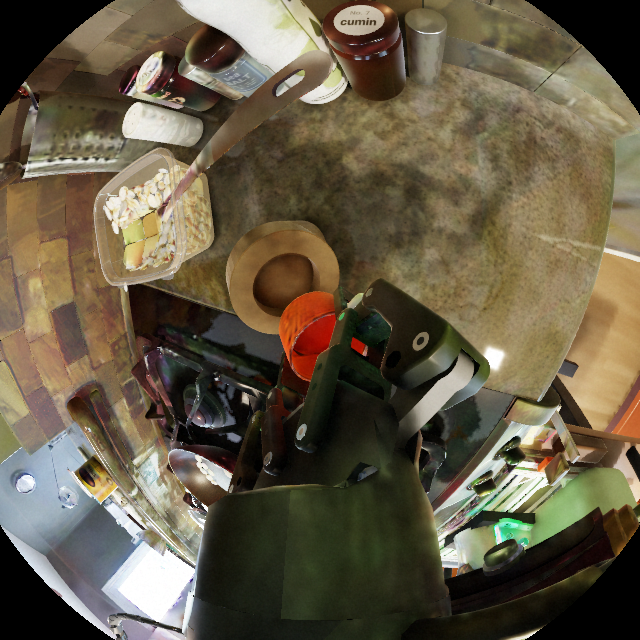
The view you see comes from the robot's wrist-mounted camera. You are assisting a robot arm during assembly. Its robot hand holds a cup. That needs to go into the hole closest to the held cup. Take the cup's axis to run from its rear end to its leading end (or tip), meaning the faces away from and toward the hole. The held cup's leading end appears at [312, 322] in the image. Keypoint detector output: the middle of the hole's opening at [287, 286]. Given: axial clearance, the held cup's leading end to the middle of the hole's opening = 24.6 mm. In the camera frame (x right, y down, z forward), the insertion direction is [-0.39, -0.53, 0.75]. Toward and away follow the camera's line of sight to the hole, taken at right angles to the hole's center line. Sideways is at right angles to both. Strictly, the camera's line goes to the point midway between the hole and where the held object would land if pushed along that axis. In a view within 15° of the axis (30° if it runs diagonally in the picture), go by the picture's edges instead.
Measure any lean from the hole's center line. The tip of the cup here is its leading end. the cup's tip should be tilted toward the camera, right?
yes
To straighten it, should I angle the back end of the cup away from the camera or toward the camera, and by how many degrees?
Away from the camera, 4 degrees
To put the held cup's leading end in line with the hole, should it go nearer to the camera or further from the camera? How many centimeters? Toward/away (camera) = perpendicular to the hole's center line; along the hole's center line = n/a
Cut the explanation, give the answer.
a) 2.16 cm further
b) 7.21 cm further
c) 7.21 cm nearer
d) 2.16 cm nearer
d
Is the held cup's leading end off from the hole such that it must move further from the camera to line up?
no
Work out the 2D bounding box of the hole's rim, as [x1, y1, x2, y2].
[252, 253, 320, 317]
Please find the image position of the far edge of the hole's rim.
[303, 309]
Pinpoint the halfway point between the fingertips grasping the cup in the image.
[322, 325]
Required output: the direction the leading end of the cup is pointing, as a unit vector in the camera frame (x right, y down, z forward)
[-0.36, -0.48, 0.80]
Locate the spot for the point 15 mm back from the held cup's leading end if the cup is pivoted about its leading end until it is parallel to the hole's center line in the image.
[320, 334]
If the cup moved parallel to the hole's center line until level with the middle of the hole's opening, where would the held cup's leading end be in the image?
[300, 306]
